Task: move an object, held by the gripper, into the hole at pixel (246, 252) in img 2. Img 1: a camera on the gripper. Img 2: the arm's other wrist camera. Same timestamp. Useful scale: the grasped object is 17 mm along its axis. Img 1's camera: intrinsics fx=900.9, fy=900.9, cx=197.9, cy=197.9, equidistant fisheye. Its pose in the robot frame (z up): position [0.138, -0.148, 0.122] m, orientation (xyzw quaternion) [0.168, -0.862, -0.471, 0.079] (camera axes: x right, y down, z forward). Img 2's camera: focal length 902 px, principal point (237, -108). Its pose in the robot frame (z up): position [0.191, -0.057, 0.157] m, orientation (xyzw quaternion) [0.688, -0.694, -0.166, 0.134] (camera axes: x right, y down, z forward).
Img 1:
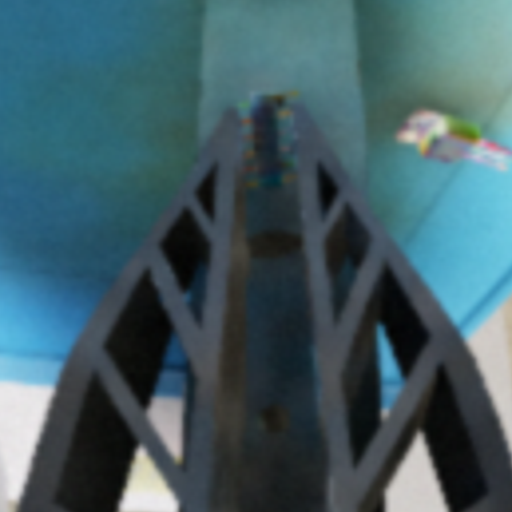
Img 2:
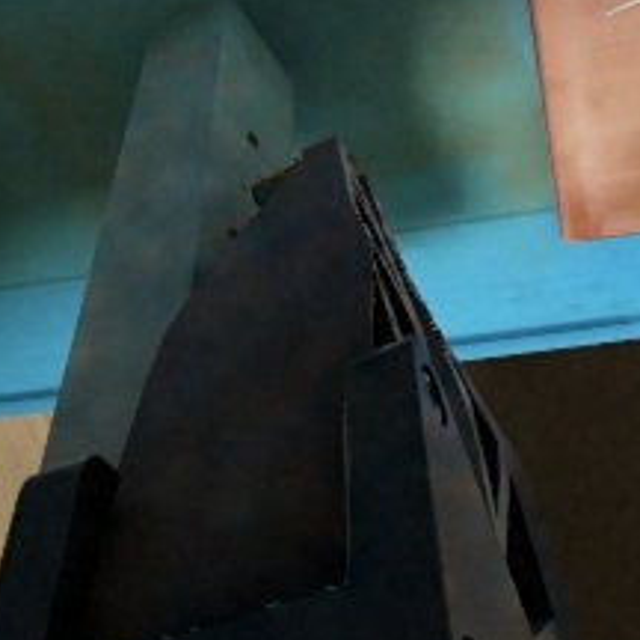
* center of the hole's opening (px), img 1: (274, 244)
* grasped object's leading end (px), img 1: (274, 185)
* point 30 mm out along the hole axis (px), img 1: (244, 106)
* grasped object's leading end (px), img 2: (253, 204)
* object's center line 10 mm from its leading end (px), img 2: (311, 175)
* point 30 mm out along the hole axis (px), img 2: (434, 168)
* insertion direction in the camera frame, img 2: [-0.84, 0.48, 0.26]
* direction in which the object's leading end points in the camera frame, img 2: [-0.87, 0.48, 0.11]
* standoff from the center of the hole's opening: 1 mm
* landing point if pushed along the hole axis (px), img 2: (249, 206)
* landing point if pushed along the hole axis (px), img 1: (275, 188)

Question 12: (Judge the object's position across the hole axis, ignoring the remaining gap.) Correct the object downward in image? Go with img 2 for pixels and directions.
Yes

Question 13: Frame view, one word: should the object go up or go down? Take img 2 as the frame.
down

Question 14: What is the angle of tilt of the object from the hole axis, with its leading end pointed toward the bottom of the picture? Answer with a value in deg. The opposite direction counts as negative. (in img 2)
2

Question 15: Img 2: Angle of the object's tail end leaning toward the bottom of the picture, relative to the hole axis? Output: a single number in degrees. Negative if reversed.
-2

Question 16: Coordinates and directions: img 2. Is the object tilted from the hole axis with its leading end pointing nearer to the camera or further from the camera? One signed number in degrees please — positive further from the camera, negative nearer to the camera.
-8

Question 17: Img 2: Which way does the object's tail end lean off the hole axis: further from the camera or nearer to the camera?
further

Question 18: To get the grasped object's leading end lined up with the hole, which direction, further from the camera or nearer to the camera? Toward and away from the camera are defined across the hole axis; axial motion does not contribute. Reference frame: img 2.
nearer

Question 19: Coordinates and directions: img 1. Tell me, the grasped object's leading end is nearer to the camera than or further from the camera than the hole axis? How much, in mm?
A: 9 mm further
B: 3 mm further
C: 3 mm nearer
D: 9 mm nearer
A

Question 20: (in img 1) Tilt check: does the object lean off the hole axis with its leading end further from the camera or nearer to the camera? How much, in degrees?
7 degrees nearer
